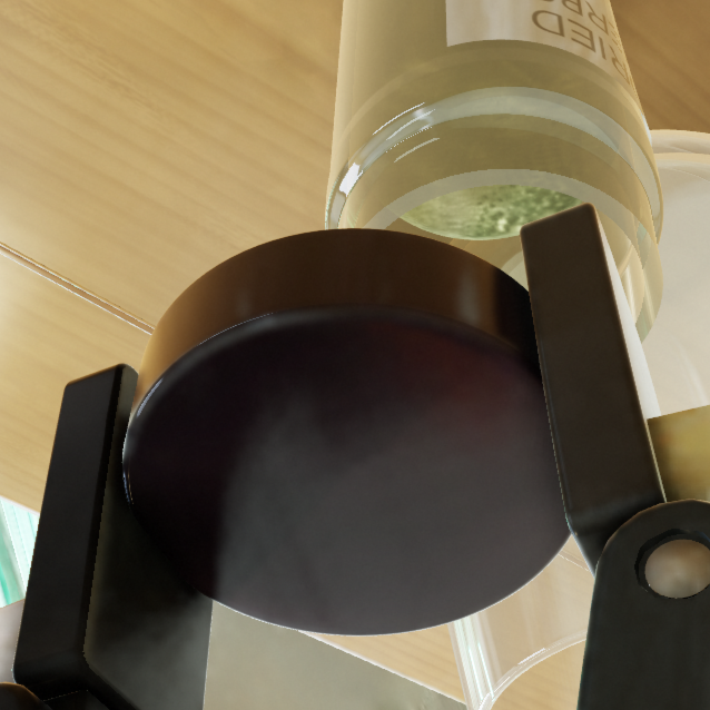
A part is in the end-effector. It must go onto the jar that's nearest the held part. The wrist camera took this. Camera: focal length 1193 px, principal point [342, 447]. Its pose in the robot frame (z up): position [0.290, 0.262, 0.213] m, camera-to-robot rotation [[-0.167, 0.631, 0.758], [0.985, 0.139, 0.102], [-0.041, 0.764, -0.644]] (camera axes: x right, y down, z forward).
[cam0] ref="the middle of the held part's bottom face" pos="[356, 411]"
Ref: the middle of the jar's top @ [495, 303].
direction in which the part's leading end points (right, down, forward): [0.02, -0.69, 0.73]
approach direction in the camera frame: [0.04, -0.76, 0.64]
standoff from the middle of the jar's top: 24 mm
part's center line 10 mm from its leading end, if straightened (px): [352, 488]
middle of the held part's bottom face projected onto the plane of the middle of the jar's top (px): [363, 257]

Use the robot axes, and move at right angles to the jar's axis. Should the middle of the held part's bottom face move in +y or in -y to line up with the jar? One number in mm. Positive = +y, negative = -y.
17

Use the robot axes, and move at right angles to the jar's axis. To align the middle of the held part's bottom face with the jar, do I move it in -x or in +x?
+x

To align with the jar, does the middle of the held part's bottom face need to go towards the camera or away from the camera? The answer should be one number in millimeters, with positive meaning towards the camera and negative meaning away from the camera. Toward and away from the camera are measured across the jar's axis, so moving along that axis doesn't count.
-7

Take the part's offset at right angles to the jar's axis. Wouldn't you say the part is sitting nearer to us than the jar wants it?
Yes

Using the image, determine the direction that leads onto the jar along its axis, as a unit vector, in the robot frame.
[0.00, 0.00, -1.00]

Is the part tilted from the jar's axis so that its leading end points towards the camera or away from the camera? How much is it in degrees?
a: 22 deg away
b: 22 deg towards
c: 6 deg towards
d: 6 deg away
d

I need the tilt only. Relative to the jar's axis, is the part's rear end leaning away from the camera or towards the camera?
towards

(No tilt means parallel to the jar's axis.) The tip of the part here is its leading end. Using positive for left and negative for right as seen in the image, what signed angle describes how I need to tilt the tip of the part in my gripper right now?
-2°

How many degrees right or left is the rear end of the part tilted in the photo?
2° right.
